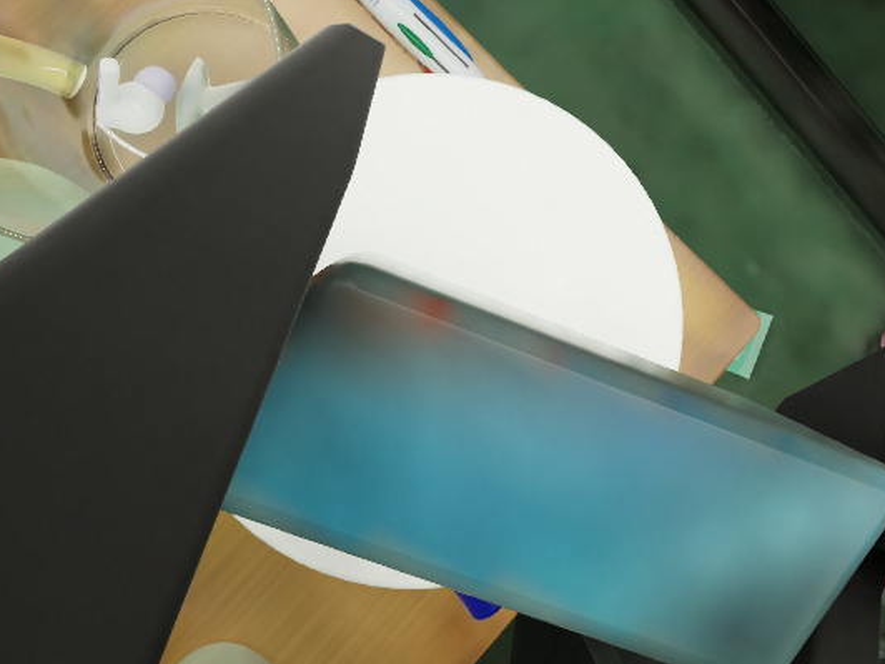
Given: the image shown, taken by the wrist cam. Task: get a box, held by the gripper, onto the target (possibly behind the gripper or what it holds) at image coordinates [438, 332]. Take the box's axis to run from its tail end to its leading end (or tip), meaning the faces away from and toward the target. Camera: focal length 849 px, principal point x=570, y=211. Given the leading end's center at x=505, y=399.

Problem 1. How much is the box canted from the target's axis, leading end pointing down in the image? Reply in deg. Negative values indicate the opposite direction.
1.6

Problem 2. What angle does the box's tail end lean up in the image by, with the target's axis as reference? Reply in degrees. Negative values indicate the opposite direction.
1.6

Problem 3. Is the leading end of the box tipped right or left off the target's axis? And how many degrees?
right, 0.3°

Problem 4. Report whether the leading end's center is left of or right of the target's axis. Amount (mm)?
right, 3.9 mm

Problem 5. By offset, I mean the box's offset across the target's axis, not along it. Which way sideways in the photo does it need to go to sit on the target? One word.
left

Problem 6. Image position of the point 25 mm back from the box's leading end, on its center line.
x=555, y=479

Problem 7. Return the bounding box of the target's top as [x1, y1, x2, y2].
[159, 73, 685, 592]

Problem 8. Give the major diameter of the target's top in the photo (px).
533 px

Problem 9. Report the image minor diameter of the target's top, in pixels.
509 px

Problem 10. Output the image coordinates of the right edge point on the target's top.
x=686, y=324

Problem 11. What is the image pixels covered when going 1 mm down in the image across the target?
7.4

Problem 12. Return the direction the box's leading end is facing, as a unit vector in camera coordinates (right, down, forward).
[-0.20, 0.02, 0.98]

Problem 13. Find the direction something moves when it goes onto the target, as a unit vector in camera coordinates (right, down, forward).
[-0.21, -0.01, 0.98]

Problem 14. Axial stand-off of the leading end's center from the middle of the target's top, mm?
Hard to tell when looking along the axis: probably 31 to 43 mm. A look from the side would settle it.

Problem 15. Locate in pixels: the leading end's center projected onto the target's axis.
x=462, y=397

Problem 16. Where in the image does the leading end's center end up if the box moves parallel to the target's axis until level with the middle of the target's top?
x=467, y=333
